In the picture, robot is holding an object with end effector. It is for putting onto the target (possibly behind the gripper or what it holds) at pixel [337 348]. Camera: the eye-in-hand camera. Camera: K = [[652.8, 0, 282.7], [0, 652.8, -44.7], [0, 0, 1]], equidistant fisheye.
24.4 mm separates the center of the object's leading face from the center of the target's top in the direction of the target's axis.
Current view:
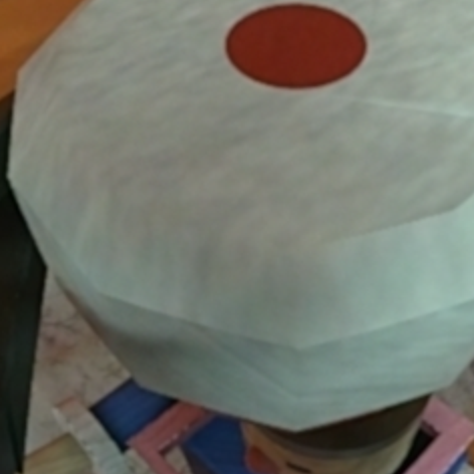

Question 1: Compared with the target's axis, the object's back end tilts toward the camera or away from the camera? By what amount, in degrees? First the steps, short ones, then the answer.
If it were straight, the object would be seen about 32° from end-on
It's seen about 31° from end-on
Its back end leans 32 - 31 = 1° toward the camera, so its bottom points away from the camera
Final answer: Toward, 1°
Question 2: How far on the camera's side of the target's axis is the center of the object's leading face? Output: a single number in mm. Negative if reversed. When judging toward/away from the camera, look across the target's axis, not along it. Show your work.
Bottom at (292, 292), target at (337, 348)
Gap along the axis ≈ 24.4 mm
Pushed straight on, it lands at (292, 350)
Its miss has a component of 4.3 px toward the camera
Scale that way ≈ 3.89 px/mm
Offset = 4.3 / 3.89 = 1.1 mm
Final answer: 1.1
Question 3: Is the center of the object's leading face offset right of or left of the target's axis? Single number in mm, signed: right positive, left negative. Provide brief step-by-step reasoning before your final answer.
Bottom at (292, 292), target at (337, 348)
Gap along the axis ≈ 24.4 mm
Pushed straight on, it lands at (292, 350)
Its miss has a component of 44.6 px left
Scale that way ≈ 4.66 px/mm
Offset = 44.6 / 4.66 = 9.6 mm
Final answer: -9.6
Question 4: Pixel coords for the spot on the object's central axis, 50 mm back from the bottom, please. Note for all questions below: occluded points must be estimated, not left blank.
(295, 101)
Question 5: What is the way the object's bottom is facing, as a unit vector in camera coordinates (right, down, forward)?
[0.00, 0.87, 0.49]
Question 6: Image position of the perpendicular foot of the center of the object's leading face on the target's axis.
(344, 290)
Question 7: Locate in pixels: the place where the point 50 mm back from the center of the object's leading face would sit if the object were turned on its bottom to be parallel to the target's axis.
(293, 94)
